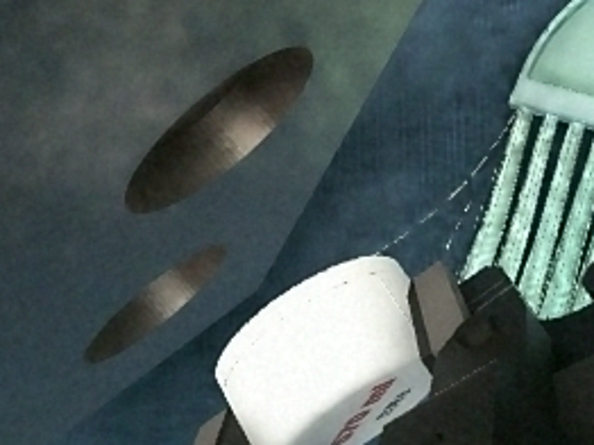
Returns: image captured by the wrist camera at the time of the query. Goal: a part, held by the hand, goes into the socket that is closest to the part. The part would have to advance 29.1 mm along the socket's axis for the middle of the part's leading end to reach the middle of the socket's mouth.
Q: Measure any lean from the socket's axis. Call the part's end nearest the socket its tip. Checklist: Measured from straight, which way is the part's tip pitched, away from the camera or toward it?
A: The tip is pitched 14° away from the camera.
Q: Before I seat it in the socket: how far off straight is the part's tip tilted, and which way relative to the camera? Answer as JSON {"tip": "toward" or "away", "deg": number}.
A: {"tip": "away", "deg": 14}
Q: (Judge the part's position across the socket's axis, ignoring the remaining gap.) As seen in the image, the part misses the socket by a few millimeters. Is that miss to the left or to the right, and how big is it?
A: To the left, 8.6 mm
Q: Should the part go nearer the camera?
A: Yes
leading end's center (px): (308, 320)
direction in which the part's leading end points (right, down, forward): [-0.51, -0.69, 0.51]
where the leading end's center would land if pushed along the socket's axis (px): (192, 180)
